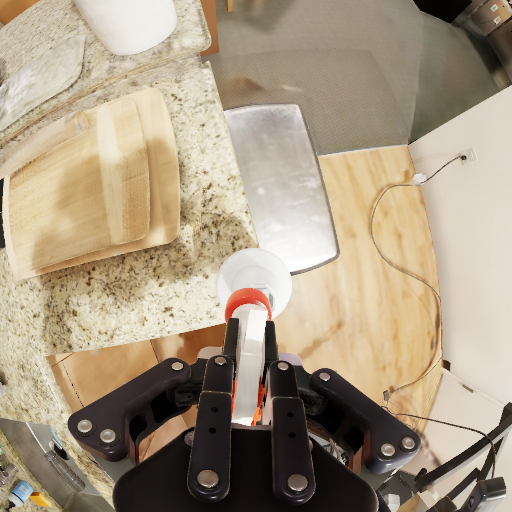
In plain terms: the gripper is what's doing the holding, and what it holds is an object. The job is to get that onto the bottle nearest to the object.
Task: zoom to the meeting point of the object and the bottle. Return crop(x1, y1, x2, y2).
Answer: crop(150, 250, 320, 420)
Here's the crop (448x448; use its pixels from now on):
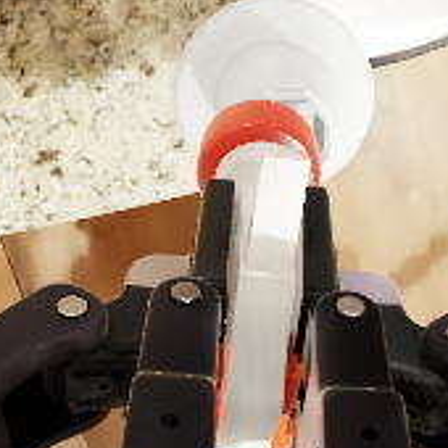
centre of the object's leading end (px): (258, 153)
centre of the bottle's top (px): (290, 142)
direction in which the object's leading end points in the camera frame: [-0.03, -0.26, 0.97]

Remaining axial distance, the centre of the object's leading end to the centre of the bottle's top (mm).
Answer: Can't tell exactly when looking along the axis: roughly 2 to 22 mm. A look from the side would help.
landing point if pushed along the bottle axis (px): (258, 147)
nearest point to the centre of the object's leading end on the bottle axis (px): (291, 147)
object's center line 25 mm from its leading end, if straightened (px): (261, 177)

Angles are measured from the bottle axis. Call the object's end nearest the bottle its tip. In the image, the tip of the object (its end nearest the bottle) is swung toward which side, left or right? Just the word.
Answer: right

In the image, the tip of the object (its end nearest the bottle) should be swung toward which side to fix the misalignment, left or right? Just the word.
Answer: left

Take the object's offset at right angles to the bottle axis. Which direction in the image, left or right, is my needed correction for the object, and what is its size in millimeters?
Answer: Right, 9.3 mm

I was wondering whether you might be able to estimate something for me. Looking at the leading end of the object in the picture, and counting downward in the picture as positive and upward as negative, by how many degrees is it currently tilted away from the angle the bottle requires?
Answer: -13°
